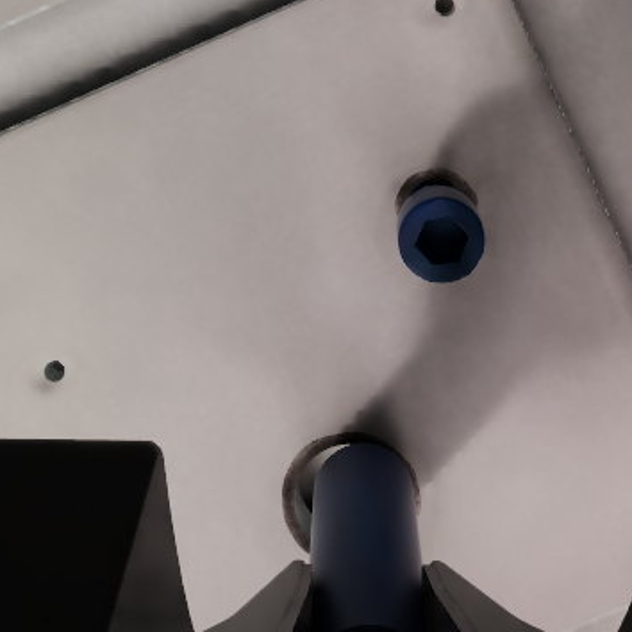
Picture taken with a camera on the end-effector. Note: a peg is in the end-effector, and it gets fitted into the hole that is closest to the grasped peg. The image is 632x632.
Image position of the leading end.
[363, 491]
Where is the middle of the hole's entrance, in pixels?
[351, 500]
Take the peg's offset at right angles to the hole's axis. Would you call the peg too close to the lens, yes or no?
Yes
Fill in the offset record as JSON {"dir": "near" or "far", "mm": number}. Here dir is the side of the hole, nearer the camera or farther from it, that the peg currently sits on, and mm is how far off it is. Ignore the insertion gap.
{"dir": "near", "mm": 3.7}
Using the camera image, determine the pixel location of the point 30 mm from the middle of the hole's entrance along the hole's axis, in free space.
[349, 613]
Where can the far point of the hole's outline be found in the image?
[351, 558]
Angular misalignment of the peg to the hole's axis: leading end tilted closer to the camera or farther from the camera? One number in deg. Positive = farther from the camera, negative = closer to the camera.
+1.3
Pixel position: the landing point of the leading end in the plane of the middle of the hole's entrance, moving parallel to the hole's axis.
[363, 478]
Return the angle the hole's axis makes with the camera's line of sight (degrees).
26.9 degrees
